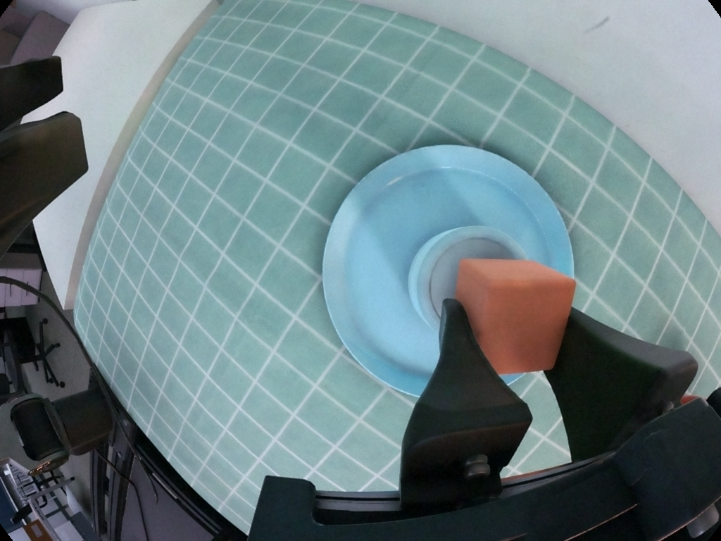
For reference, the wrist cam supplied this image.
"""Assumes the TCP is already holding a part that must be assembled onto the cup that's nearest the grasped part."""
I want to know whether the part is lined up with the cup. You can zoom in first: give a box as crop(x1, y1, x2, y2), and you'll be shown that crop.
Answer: crop(340, 160, 580, 400)
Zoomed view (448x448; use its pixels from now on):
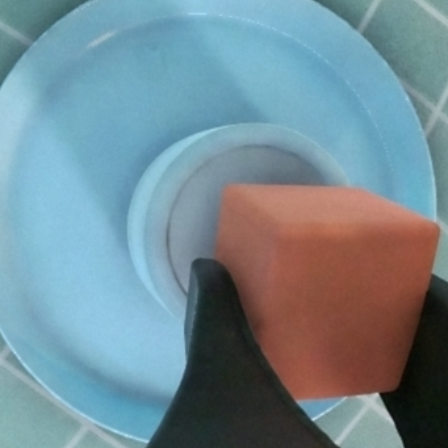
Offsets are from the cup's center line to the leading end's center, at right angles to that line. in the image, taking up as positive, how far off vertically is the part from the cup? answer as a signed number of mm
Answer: -4.6 mm
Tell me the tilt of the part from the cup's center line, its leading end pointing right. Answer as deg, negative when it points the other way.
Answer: -9.0
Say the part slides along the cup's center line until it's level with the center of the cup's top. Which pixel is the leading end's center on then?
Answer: [277, 256]
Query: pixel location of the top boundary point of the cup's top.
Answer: [255, 123]
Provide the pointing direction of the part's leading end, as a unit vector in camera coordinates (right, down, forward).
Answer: [0.06, -0.24, 0.97]
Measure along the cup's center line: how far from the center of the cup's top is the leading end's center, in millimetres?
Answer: Can't tell exactly from nearly end-on: about 4 to 19 mm. A side view would help.
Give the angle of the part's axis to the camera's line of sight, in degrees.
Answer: 28.5°
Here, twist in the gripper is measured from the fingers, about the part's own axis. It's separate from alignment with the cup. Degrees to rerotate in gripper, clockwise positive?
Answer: -5.0°
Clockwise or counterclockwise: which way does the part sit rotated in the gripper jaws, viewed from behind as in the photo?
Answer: Clockwise
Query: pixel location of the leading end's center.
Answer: [285, 260]
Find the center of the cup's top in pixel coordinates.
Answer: [257, 237]
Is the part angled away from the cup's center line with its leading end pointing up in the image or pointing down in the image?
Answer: up
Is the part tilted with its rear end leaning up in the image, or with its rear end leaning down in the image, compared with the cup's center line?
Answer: down
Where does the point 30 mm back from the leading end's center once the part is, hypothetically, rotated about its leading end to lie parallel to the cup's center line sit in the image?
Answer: [319, 275]
